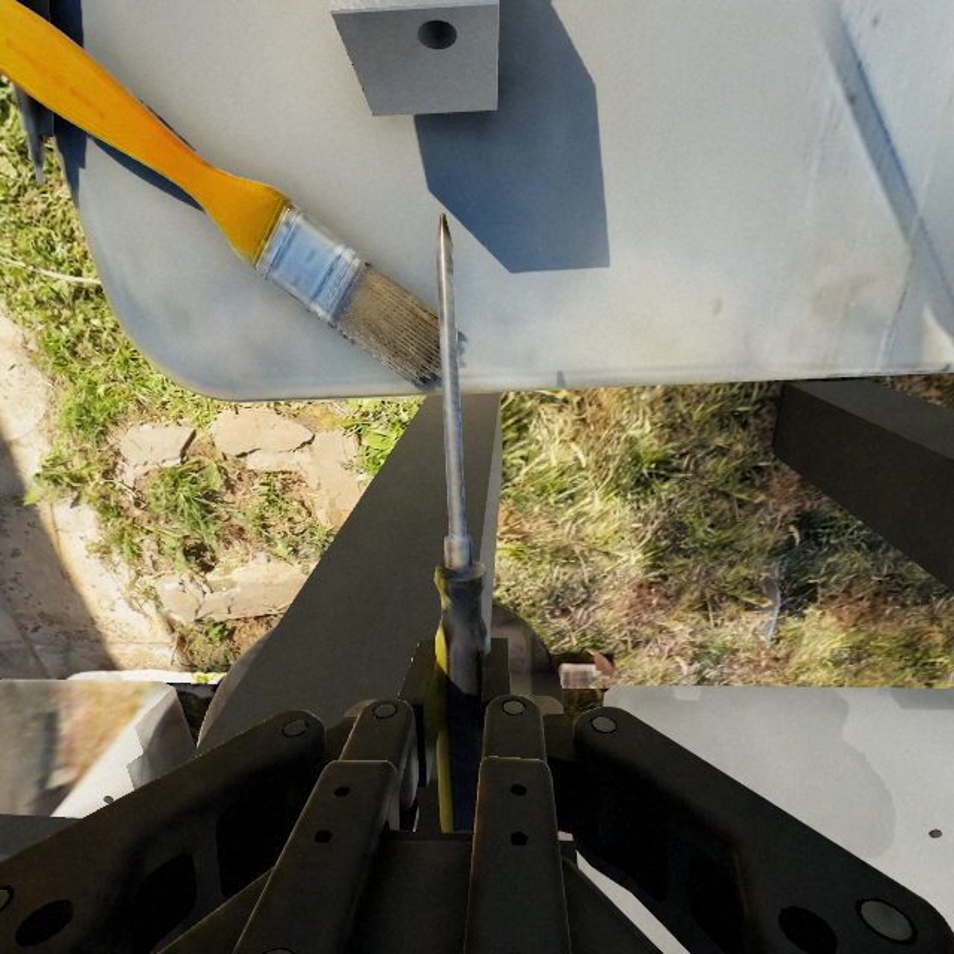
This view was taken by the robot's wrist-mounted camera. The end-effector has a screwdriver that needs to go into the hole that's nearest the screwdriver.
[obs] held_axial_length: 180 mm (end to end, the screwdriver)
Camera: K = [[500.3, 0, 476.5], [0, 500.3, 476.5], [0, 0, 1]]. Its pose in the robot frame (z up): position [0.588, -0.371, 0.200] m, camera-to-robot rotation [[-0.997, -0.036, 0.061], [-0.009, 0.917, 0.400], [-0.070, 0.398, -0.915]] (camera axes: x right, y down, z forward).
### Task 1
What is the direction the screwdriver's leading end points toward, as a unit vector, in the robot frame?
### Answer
[0.06, -0.97, -0.24]

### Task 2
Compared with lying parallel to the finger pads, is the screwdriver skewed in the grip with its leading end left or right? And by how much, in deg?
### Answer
0°

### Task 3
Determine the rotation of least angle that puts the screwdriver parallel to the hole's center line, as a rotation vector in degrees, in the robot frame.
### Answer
[1, 0, 0]

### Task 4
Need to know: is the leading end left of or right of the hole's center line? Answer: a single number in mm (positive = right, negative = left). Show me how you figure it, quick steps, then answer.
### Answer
Leading end at [442, 213], hole at [437, 35]
Gap along the axis ≈ 36.5 mm
Pushed straight in, it lands at [436, 52]
Its miss has a component of 1.8 px left
Scale that way ≈ 4.25 px/mm
Offset = 1.8 / 4.25 = 0.4 mm
So: -0.4

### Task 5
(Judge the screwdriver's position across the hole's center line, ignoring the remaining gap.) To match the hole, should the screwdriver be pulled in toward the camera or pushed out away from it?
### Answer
Pulled in

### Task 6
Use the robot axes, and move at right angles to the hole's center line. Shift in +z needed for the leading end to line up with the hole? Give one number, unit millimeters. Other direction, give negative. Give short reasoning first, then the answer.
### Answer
Move right ≈ 0.4 mm, along [-0.99, -0.03, -0.13]
Move away from the camera ≈ -5.6 mm, along [0.12, 0.26, -0.96]
z: 0.4 × -0.13 + -5.6 × -0.96 = 5.3 mm
So: 5.3

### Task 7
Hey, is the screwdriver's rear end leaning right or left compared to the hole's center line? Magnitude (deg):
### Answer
0°

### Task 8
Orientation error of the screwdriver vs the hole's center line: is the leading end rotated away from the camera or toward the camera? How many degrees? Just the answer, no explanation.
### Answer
Toward, 1°

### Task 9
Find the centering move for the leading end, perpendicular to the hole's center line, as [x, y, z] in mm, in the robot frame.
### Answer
[-1.1, -1.5, 5.3]

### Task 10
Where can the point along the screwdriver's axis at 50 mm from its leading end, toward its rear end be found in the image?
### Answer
[450, 413]

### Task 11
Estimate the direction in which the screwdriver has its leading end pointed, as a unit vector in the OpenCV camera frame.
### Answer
[-0.03, -0.99, -0.17]
